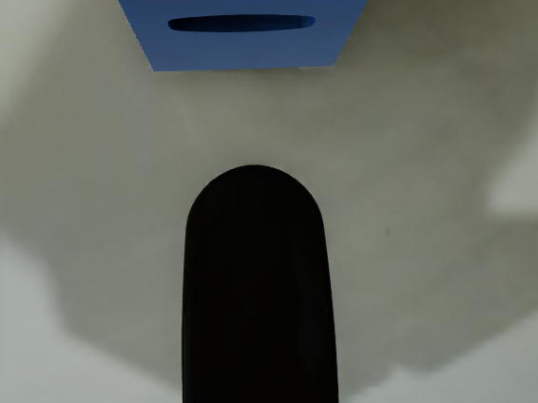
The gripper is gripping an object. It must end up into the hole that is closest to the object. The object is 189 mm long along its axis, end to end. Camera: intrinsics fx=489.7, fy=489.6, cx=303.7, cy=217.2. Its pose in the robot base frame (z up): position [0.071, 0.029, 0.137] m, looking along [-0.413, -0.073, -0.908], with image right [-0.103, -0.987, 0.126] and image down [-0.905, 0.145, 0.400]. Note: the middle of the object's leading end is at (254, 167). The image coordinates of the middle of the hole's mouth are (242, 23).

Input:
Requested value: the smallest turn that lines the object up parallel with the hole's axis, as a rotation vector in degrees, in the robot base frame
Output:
[0, -21, 3]

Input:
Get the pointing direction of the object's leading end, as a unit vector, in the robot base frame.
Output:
[0.67, -0.10, -0.74]

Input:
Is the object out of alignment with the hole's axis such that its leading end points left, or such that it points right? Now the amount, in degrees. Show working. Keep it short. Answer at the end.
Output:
Leading end at (254, 167)
30 mm back along its center line: (259, 378)
If it were straight, that would be at (270, 370)
The difference has a component of 10.2 px left
At about 7.42 px/mm, that's 10.2 / 7.42 = 1.4 mm
Its back end leans asin(1.4 / 30) = 3° that way, so its leading end points right
Final answer: 3° right

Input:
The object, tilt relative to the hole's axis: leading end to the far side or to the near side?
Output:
Far side

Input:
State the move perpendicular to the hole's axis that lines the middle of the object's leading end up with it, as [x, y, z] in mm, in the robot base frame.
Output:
[0.0, 0.1, 0.0]

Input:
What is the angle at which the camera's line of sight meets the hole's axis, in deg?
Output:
66

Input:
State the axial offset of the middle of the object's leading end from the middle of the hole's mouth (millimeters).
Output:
21.9

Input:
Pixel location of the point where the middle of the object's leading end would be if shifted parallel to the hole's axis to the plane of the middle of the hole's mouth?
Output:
(243, 23)

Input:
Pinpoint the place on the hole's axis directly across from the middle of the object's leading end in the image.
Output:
(253, 168)
